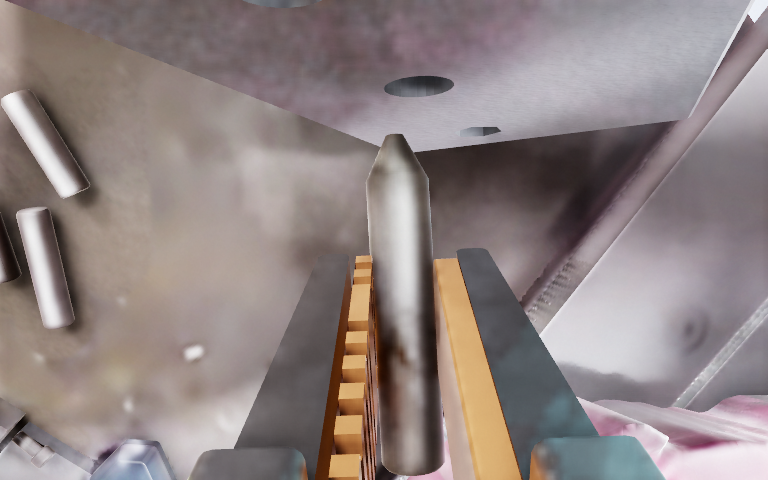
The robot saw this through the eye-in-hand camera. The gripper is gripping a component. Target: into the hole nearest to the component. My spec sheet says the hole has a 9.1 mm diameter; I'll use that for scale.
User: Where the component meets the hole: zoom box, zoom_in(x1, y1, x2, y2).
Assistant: zoom_in(240, 0, 630, 390)
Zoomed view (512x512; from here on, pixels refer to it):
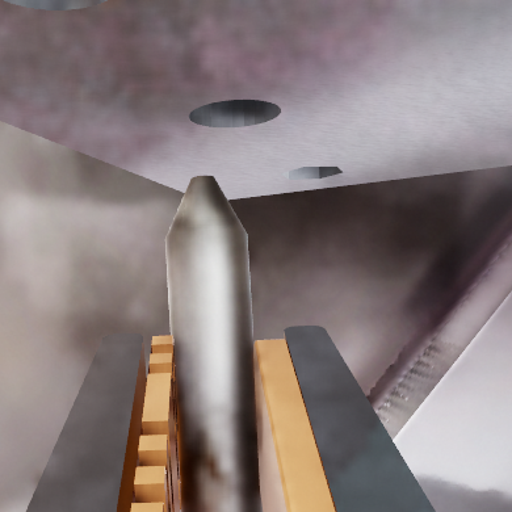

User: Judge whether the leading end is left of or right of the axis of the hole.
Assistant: left

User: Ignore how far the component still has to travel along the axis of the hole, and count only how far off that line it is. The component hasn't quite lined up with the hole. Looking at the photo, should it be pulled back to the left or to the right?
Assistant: It should be pulled back to the right.

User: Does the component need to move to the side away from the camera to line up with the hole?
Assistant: No

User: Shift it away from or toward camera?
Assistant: Toward

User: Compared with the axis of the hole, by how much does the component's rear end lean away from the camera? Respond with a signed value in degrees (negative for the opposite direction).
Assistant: -0.7

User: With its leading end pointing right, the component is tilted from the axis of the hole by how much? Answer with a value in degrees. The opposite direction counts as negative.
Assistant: -0.8

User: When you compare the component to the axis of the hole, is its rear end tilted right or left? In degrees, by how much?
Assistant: right, 0.8 degrees
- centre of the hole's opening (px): (234, 114)
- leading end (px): (202, 178)
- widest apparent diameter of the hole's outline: 93 px
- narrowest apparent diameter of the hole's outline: 28 px
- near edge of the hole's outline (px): (235, 99)
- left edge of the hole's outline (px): (188, 117)
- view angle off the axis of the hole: 73.3 degrees
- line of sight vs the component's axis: 77.2 degrees
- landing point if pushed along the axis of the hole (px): (200, 123)
